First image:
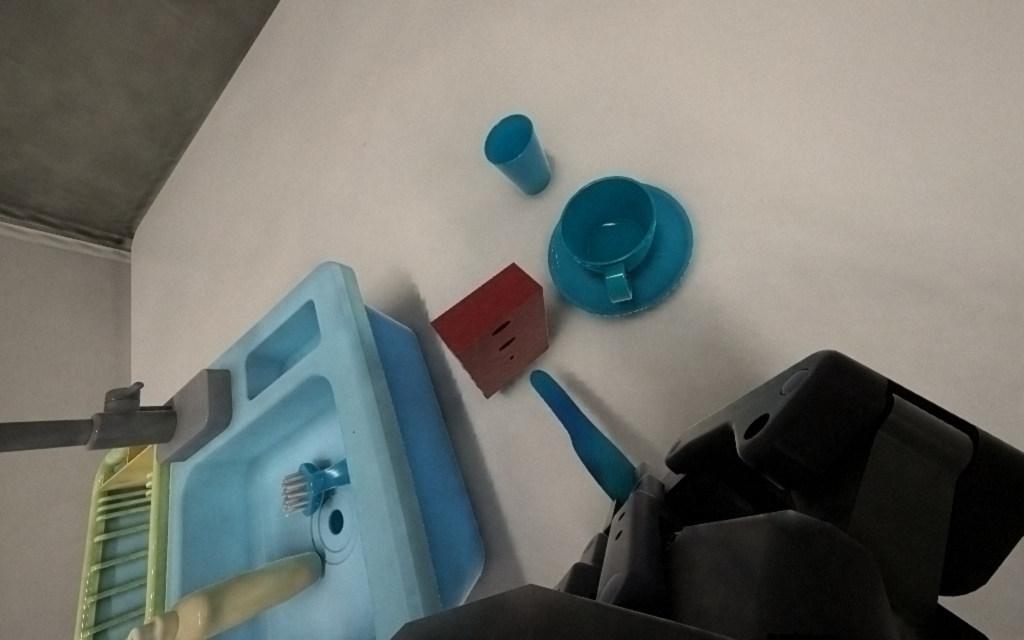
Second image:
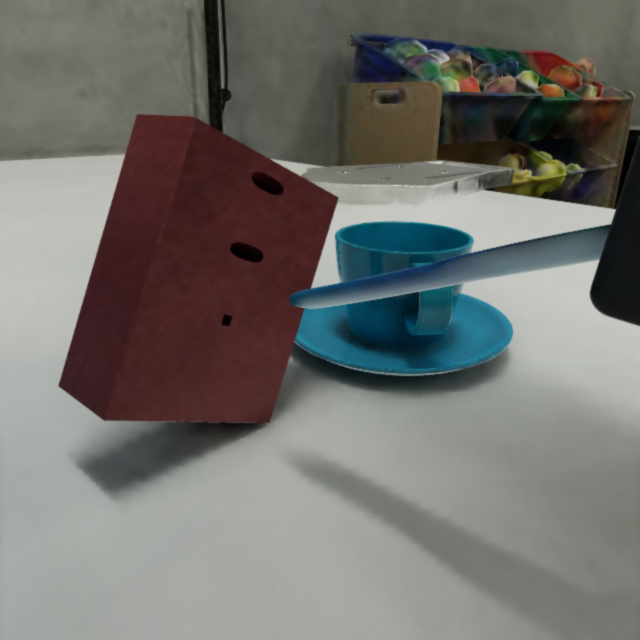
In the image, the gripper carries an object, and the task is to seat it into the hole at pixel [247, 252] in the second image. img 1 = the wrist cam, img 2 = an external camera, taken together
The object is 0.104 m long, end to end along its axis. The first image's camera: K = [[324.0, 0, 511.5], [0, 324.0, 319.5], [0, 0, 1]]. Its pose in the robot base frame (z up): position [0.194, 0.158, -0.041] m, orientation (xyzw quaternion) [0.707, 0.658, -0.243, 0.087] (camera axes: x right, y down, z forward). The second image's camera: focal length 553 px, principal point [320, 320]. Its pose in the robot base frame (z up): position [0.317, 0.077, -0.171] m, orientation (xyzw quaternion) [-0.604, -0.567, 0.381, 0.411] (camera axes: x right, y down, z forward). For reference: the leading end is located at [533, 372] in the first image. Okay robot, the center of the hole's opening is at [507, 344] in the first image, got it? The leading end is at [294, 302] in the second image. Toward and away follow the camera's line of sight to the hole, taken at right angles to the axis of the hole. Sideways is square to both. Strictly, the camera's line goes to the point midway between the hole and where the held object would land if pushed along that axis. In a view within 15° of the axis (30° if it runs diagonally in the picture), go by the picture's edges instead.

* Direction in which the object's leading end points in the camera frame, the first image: [-0.45, -0.47, 0.76]
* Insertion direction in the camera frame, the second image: [-0.74, -0.26, 0.63]
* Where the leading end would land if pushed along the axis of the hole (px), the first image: [511, 348]
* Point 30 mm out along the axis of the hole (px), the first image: [540, 379]
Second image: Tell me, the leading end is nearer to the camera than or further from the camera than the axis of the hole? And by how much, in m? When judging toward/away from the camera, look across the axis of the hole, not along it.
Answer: 0.0018 m further
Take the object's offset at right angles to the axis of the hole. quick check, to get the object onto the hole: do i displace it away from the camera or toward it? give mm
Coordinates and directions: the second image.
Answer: toward the camera, 1.8 mm
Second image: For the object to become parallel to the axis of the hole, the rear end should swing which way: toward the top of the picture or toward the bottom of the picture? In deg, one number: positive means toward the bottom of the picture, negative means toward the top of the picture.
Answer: 20.3
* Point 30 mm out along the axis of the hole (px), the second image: [325, 274]
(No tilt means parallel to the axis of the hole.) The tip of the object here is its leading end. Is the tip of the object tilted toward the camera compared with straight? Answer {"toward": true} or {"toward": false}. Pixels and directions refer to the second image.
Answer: {"toward": false}
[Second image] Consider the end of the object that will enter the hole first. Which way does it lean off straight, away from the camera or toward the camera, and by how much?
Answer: Away from the camera, 6.4°
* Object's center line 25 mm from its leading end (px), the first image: [556, 399]
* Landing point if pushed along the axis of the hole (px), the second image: [242, 285]
